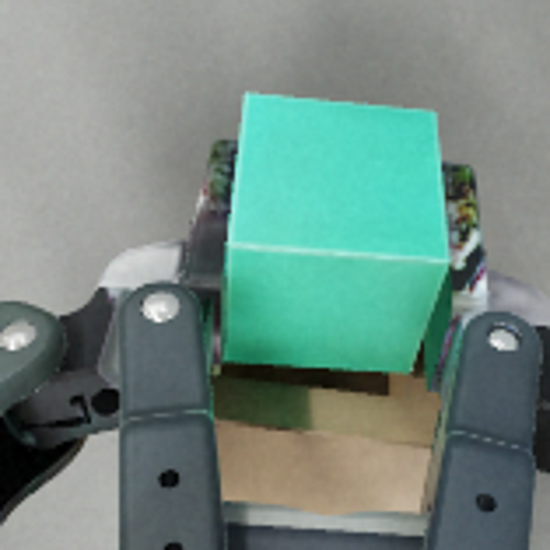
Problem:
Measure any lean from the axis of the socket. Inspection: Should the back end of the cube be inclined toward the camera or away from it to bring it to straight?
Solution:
The back end should be inclined 6.7° away from the camera.
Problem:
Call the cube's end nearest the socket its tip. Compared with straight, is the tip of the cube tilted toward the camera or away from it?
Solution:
The tip is tilted 6.7° away from the camera.
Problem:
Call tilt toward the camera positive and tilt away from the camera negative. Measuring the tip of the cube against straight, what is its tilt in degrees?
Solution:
-6.7°
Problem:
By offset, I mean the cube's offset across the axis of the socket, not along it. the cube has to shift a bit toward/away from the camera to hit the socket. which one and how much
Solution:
toward, 2 mm
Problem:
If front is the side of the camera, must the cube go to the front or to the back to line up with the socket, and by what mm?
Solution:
To the front, 2 mm.
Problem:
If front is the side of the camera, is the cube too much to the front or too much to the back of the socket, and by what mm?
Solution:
Too much to the back, 2 mm.
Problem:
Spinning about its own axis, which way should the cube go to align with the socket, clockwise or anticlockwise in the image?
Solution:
It should go clockwise.
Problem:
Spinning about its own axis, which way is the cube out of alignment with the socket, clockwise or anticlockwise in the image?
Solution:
It's out anticlockwise.
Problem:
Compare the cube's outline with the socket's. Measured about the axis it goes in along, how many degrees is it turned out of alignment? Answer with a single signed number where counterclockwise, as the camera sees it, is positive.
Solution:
+3.9 degrees
